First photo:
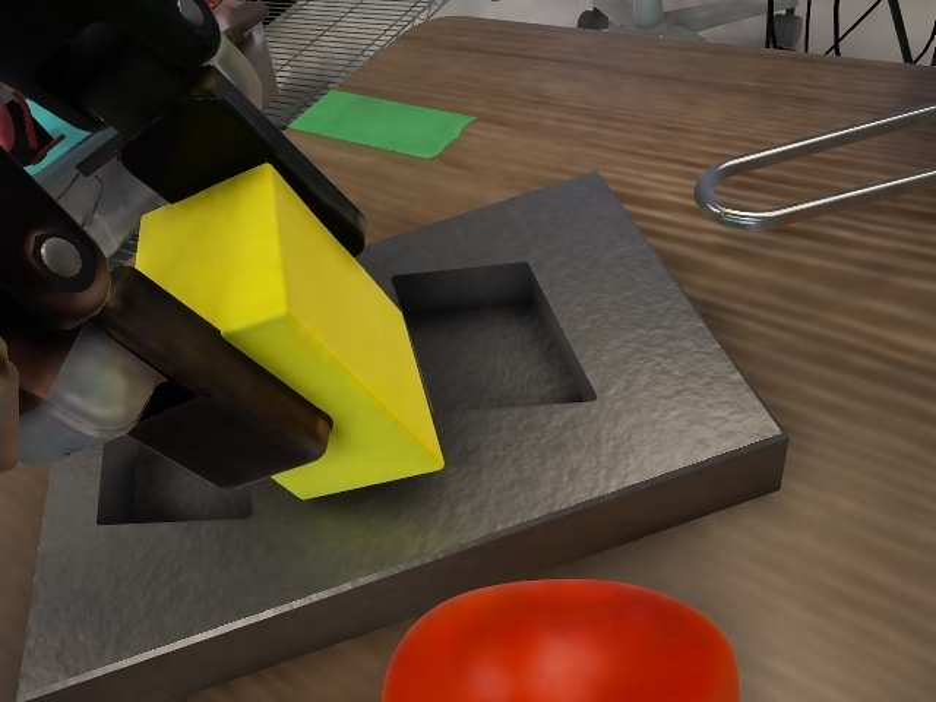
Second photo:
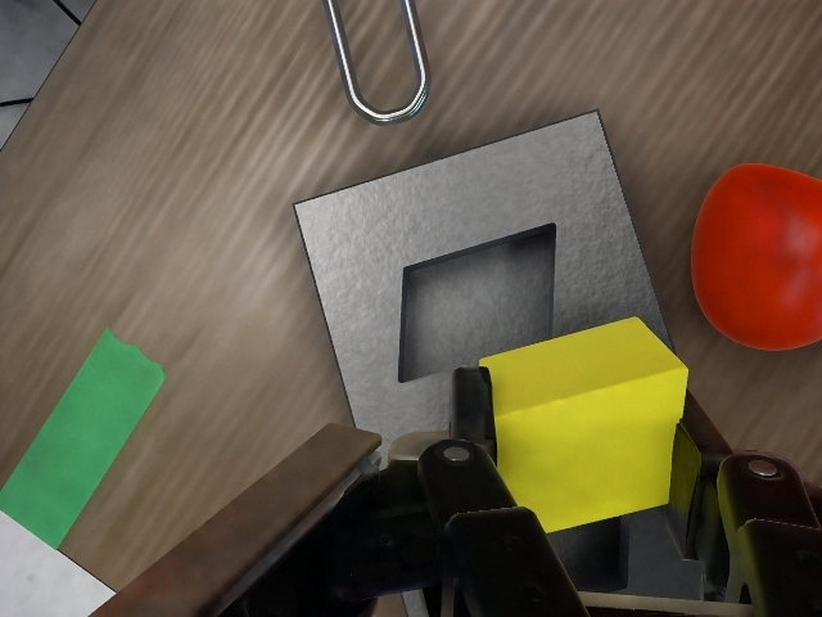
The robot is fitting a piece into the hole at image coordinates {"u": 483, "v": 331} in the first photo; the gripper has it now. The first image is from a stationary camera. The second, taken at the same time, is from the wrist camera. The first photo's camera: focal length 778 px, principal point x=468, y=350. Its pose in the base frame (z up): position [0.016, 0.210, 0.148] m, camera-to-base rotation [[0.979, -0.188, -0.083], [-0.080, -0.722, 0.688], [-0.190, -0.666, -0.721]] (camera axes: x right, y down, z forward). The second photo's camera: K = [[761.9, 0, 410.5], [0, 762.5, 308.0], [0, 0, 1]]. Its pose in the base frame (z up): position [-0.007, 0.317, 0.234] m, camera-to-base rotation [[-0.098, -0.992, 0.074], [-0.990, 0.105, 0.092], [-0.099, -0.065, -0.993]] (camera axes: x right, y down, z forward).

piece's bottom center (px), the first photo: x=355, y=401
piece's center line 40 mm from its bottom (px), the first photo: x=201, y=256
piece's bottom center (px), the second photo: x=553, y=392
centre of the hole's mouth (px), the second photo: x=476, y=303
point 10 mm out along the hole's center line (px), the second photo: x=476, y=300
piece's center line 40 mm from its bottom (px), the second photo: x=579, y=461
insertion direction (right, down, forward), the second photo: [0.10, 0.06, 0.99]
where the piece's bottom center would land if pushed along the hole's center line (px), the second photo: x=551, y=391
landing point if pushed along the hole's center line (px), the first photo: x=363, y=418
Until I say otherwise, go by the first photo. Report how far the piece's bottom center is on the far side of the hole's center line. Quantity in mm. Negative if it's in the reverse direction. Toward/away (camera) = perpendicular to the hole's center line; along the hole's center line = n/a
-10.9
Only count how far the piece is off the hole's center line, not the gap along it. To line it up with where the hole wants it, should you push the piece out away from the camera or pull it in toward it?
Push out
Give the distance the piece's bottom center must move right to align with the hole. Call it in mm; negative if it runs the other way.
26.9
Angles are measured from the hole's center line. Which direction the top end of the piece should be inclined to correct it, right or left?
It should be inclined to the right.
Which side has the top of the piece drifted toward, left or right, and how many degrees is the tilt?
Left, 17°
